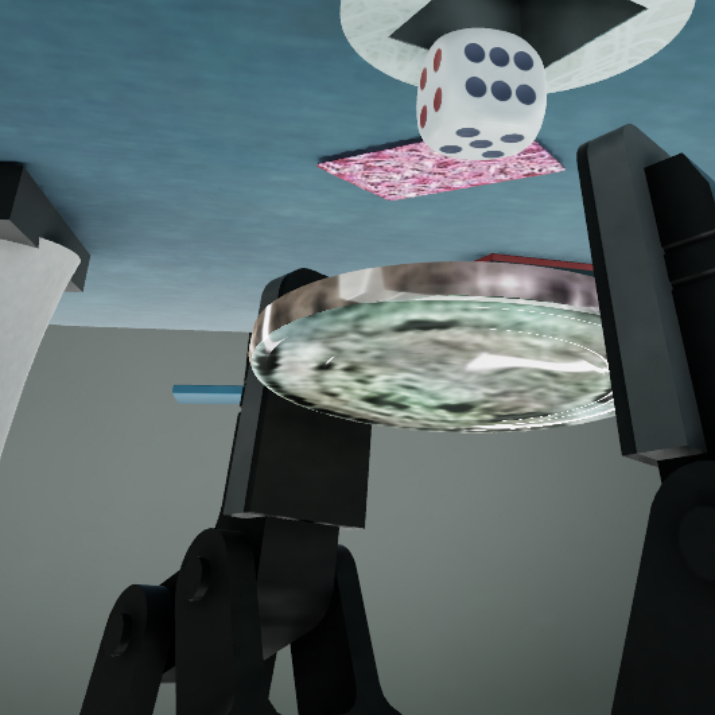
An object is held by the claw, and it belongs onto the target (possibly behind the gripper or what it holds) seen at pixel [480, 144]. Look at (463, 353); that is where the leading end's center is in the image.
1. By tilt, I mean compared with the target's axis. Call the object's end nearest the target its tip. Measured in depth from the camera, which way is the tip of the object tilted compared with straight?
Away from the camera

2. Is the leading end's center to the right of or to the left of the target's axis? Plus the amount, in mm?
3.5 mm left

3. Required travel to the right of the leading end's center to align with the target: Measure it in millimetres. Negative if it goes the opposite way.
3.5

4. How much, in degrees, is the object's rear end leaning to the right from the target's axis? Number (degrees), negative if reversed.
-0.5

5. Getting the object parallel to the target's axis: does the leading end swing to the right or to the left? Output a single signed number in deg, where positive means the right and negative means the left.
-0.5

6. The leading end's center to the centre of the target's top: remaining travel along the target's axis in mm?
32.1 mm

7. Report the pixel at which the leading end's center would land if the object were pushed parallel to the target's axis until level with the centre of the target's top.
(459, 143)
